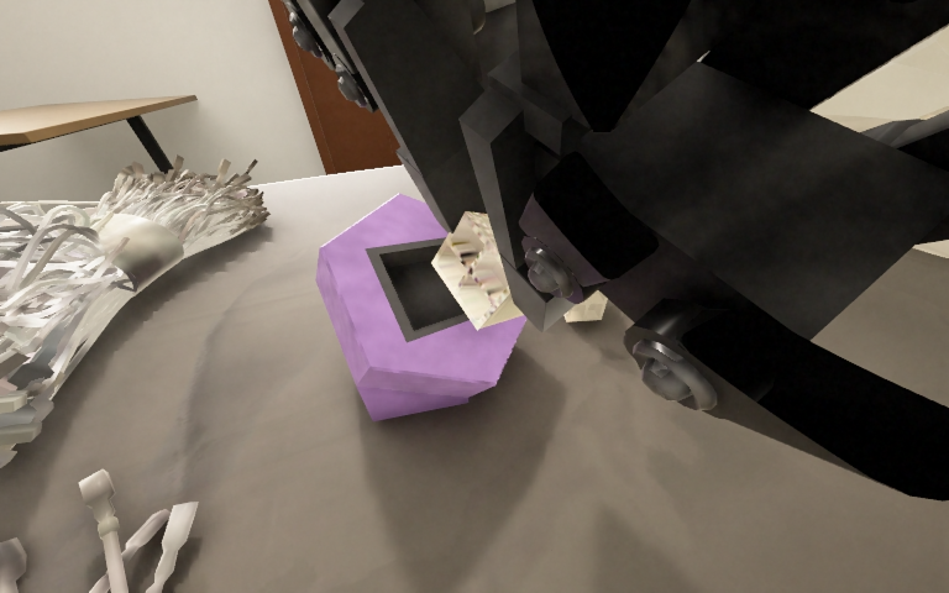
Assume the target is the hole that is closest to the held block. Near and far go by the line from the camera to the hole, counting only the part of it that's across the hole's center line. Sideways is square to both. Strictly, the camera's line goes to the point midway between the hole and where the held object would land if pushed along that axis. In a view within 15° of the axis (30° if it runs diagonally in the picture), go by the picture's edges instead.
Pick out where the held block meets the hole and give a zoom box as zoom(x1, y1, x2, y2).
zoom(300, 200, 590, 490)
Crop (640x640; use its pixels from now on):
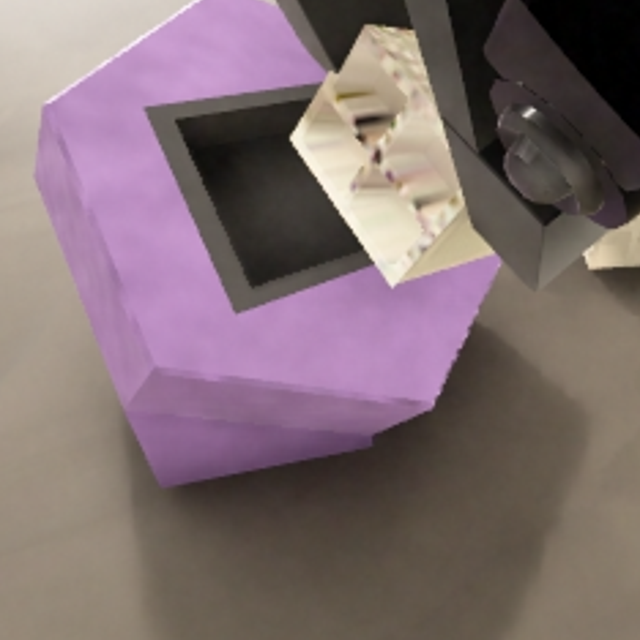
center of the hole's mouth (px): (317, 175)
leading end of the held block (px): (424, 194)
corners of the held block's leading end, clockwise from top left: (289, 138), (447, 130), (538, 242), (392, 287)
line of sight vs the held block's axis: 58.1°
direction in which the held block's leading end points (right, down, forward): [-0.50, 0.64, 0.58]
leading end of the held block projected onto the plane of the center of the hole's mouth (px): (353, 261)
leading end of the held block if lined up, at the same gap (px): (377, 96)
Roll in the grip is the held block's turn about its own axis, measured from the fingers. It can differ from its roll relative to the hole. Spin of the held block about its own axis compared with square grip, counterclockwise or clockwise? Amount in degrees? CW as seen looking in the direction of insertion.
clockwise, 1.2°
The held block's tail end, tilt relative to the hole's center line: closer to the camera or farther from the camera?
farther
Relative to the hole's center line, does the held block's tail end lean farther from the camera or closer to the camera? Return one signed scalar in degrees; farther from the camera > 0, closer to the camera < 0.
+14.6
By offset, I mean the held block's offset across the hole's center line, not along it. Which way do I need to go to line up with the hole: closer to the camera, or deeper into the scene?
Deeper into the scene.
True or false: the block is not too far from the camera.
True
